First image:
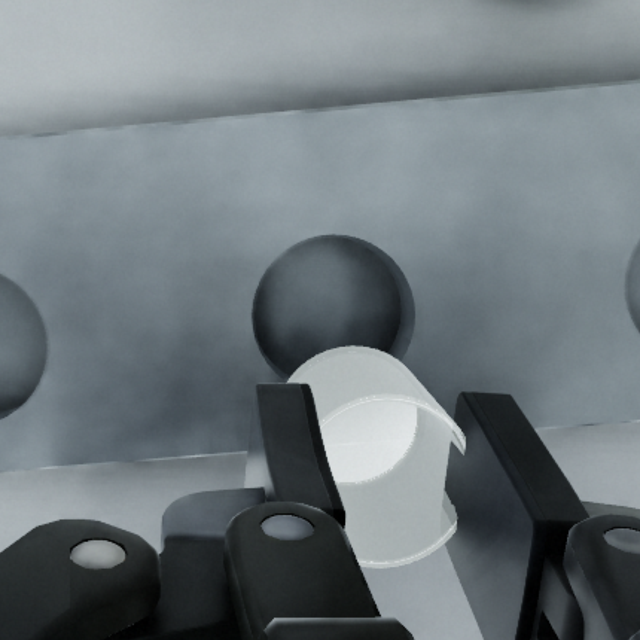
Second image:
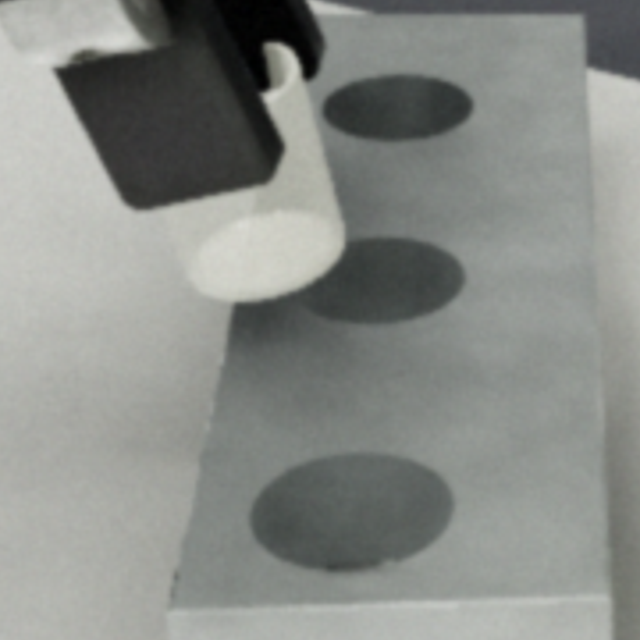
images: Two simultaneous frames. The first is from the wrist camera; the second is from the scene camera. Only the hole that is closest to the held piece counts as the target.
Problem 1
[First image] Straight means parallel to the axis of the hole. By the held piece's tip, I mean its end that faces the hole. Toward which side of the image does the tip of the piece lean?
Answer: Left
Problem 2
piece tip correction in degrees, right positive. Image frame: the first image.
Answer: 4
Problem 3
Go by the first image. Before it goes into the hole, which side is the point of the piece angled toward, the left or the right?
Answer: It's angled toward the left.
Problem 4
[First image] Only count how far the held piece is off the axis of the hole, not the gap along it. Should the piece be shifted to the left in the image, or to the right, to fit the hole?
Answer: It should be shifted to the left.
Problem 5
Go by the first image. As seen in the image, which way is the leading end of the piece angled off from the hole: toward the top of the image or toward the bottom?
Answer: top
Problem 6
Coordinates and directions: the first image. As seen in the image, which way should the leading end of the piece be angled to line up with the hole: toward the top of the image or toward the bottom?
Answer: bottom
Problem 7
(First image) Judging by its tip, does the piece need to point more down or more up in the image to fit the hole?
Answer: down
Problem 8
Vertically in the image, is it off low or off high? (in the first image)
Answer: Low
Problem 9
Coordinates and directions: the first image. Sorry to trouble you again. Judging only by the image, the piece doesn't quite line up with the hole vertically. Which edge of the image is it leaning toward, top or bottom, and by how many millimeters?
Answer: Bottom, 15.0 mm
